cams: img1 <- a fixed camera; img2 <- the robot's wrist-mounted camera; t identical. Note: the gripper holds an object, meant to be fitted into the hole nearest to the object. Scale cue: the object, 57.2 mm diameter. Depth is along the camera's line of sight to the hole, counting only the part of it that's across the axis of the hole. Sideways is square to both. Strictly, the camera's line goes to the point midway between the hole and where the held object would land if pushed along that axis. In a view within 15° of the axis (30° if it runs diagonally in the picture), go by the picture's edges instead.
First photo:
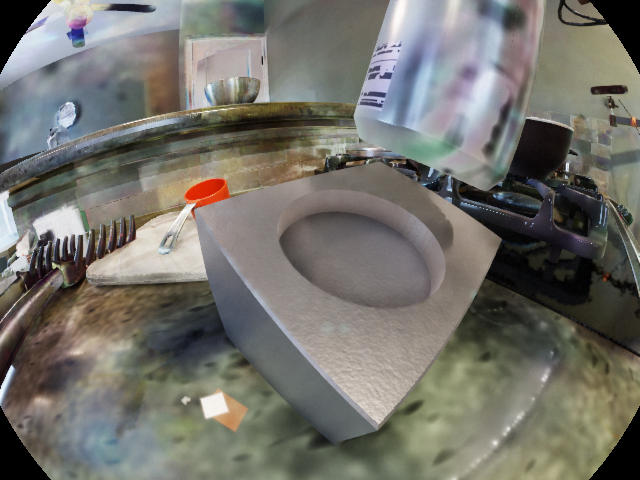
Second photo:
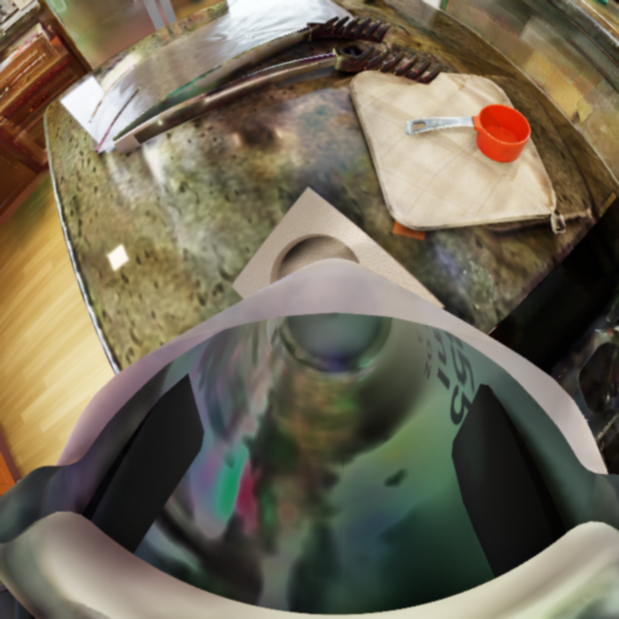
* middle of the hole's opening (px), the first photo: (366, 234)
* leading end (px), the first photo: (423, 162)
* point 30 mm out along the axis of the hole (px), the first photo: (395, 149)
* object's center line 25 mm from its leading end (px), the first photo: (445, 98)
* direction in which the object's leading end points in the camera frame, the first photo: [-0.27, 0.85, 0.44]
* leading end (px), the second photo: (334, 314)
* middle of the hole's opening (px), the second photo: (314, 282)
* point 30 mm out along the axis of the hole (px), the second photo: (297, 283)
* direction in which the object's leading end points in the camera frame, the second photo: [0.08, -0.18, 0.98]
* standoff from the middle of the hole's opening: 23.8 mm
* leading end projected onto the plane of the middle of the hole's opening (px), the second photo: (343, 309)
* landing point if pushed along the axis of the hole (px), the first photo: (402, 215)

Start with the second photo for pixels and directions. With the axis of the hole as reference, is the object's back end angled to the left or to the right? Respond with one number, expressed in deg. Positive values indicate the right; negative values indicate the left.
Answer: 13

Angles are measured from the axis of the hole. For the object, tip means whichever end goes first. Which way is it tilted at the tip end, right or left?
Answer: left

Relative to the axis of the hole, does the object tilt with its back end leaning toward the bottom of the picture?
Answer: yes

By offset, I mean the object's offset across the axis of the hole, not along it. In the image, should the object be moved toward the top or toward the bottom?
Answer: Top

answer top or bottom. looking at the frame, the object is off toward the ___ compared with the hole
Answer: bottom

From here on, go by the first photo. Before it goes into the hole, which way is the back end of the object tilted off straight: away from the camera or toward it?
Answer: The back end is tilted 14° away from the camera.

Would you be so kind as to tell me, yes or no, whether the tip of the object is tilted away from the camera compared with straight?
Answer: No
